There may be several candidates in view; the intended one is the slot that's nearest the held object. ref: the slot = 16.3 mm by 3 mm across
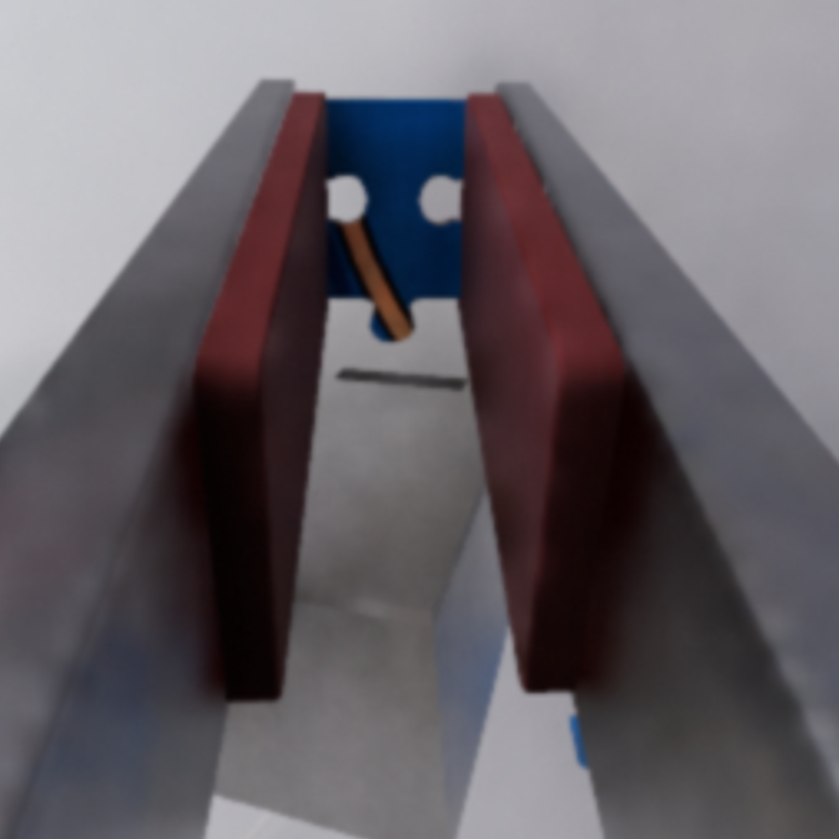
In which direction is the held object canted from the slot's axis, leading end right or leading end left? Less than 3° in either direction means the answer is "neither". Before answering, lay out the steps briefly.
Leading end at [391, 339]
20 mm back along its center line: [393, 146]
If it were straight, that would be at [377, 147]
The difference has a component of 15.8 px right
At about 10.06 px/mm, that's 15.8 / 10.06 = 1.6 mm
Its back end leans asin(1.6 / 20) = 5° that way, so its leading end points left
Final answer: Left
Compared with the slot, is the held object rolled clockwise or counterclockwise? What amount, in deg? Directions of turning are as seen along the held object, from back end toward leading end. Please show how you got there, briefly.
Across its leading end, its midline runs from [370, 339] to [413, 339]
Matched to the slot, that would run from [371, 336] to [412, 342]
So it's rolled about 21° counterclockwise
Final answer: Counterclockwise, 21°
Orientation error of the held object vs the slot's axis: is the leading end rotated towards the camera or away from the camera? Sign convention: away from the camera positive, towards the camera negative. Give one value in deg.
0
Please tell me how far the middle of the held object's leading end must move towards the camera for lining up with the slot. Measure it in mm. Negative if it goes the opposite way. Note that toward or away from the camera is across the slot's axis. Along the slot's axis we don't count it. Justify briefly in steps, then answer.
Leading end at [391, 339], slot at [400, 379]
Gap along the axis ≈ 9.8 mm
Pushed straight in, it lands at [398, 428]
Its miss has a component of 48.6 px towards the camera
Scale that way ≈ 4.26 px/mm
Offset = 48.6 / 4.26 = 11.4 mm
Final answer: -11.4
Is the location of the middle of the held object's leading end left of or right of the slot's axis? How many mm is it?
Left, 0.6 mm
